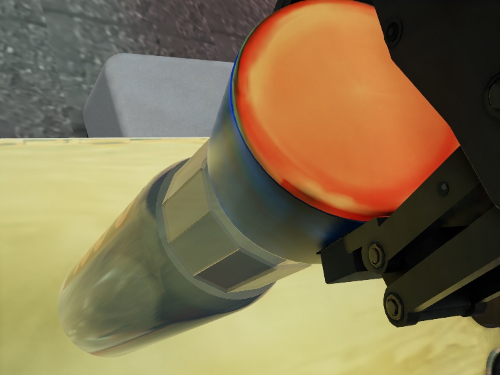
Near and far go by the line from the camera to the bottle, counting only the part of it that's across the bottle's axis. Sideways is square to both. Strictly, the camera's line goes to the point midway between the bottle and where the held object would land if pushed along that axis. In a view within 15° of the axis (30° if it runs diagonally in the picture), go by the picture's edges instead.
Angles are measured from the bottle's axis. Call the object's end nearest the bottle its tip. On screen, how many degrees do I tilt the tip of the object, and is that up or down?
10°, up
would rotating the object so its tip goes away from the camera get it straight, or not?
no
